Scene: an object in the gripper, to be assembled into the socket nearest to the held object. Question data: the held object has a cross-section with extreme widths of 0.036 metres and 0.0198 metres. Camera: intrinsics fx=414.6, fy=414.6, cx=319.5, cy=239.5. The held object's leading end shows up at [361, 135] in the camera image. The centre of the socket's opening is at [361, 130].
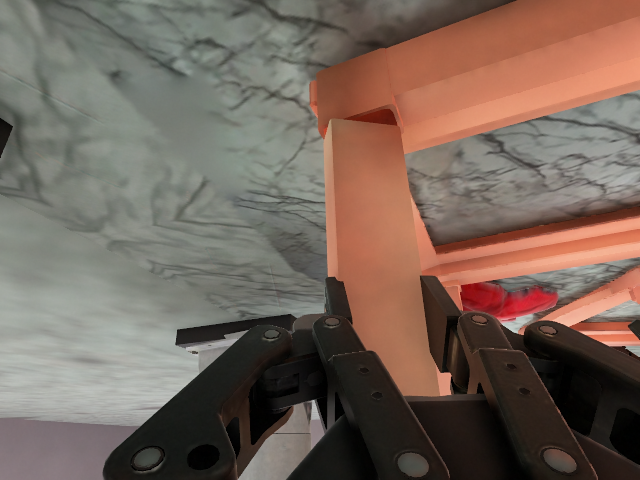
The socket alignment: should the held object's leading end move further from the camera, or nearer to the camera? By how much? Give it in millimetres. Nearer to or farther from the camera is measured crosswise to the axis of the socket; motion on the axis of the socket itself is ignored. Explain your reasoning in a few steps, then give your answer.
Leading end at [361, 135], socket at [361, 130]
Gap along the axis ≈ 4.0 mm
Pushed straight in, it lands at [360, 129]
Its miss has a component of 0.8 px nearer to the camera
Scale that way ≈ 1.33 px/mm
Offset = 0.8 / 1.33 = 0.6 mm
Answer: Further, 0.6 mm

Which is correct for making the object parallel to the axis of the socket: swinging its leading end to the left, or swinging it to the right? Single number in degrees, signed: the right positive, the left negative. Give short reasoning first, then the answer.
Leading end at [361, 135]
50 mm back along its center line: [368, 220]
If it were straight, that would be at [368, 221]
The difference has a component of 0.2 px to the left
At about 2.22 px/mm, that's 0.2 / 2.22 = 0.1 mm
Its back end leans asin(0.1 / 50) = 0° that way
Answer: 0

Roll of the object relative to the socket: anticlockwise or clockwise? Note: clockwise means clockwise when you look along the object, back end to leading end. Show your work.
Across its leading end, its midline runs from [326, 132] to [394, 139]
Matched to the socket, that would run from [328, 145] to [395, 125]
So it's rolled about 33° clockwise
Answer: Clockwise

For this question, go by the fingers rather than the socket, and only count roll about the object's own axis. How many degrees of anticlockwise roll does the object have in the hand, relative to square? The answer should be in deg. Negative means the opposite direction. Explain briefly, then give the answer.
Across its leading end, its midline runs from [326, 132] to [394, 139]
Square in the fingers, that would run from [325, 135] to [396, 136]
So it's rolled about 8° clockwise
Answer: -8
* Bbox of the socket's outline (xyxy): [320, 106, 401, 152]
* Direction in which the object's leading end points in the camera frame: [-0.02, -0.88, 0.47]
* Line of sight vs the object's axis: 48 degrees
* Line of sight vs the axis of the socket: 48 degrees
